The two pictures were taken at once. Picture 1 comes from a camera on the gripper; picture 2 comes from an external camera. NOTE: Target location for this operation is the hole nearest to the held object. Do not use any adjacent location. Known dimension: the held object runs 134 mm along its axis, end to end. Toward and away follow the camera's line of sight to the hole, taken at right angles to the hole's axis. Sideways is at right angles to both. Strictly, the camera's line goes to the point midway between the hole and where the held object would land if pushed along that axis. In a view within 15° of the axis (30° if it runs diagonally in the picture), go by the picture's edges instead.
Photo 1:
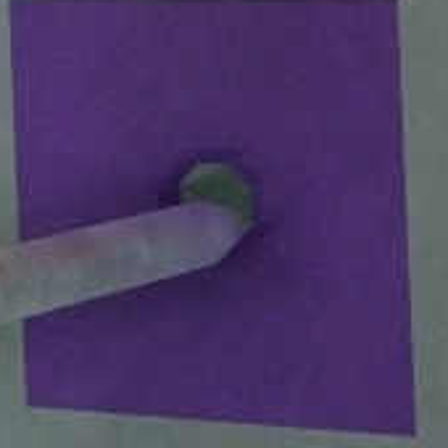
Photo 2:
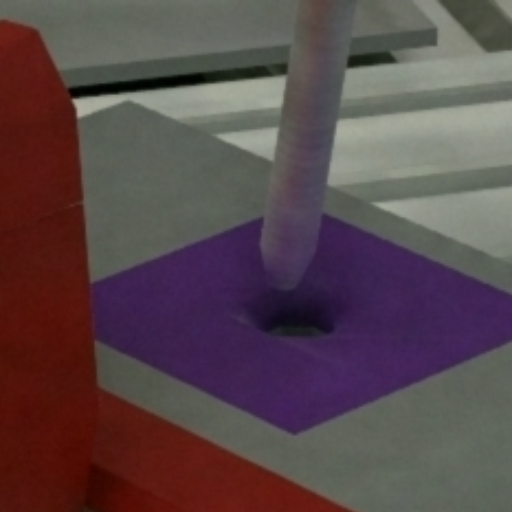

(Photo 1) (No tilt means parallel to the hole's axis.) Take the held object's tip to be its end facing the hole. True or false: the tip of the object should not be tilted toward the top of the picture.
False
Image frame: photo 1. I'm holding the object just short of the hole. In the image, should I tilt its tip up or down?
Up
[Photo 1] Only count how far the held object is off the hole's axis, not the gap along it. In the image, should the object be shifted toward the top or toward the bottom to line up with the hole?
Toward the top
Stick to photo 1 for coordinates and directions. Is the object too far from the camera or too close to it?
Too close to the camera, by 2 mm.
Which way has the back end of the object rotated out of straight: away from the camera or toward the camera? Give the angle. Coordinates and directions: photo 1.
Away from the camera, 10°
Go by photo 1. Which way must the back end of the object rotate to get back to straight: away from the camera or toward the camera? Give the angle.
Toward the camera, 10°
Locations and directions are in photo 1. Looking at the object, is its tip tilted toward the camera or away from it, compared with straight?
toward
